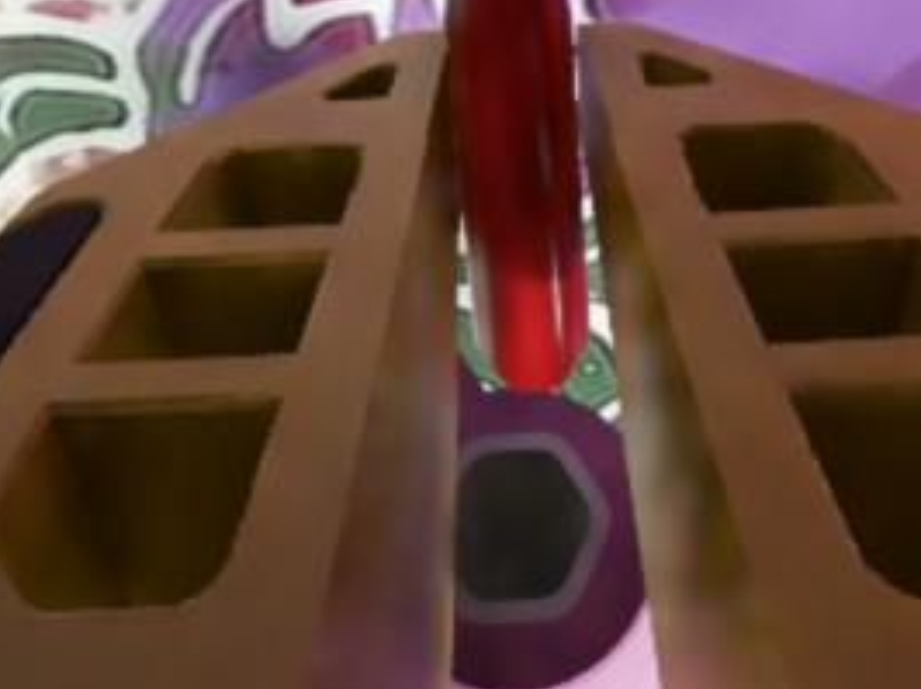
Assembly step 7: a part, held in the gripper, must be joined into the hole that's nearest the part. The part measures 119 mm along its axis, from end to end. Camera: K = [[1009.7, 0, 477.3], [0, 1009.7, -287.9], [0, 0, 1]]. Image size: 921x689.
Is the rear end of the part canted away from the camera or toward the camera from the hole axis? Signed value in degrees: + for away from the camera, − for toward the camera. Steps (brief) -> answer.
If it were straight, the part would be seen about 39° from end-on
It's seen about 45° from end-on
Its rear end leans 45 - 39 = 6° away from the camera, so its leading end points toward the camera
Answer: 6
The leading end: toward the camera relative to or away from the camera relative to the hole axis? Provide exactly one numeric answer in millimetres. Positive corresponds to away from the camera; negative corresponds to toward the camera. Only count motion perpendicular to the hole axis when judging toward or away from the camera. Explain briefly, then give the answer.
Leading end at (534, 361), hole at (514, 520)
Gap along the axis ≈ 18.3 mm
Pushed straight in, it lands at (549, 500)
Its miss has a component of 14.8 px away from the camera
Scale that way ≈ 10.8 px/mm
Offset = 14.8 / 10.8 = 1.4 mm
Answer: 1.4
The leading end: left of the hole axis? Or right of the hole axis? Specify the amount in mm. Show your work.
Leading end at (534, 361), hole at (514, 520)
Gap along the axis ≈ 18.3 mm
Pushed straight in, it lands at (549, 500)
Its miss has a component of 36.6 px right
Scale that way ≈ 10.19 px/mm
Offset = 36.6 / 10.19 = 3.6 mm
Answer: right, 3.6 mm
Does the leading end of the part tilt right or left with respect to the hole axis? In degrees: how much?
left, 1 deg
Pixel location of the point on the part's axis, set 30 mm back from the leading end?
(511, 74)
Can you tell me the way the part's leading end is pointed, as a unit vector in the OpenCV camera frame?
[0.08, 0.97, 0.22]
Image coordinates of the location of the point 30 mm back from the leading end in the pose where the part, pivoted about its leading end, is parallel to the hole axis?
(507, 95)
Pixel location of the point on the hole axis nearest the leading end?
(497, 380)
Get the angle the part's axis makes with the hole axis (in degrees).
6 deg
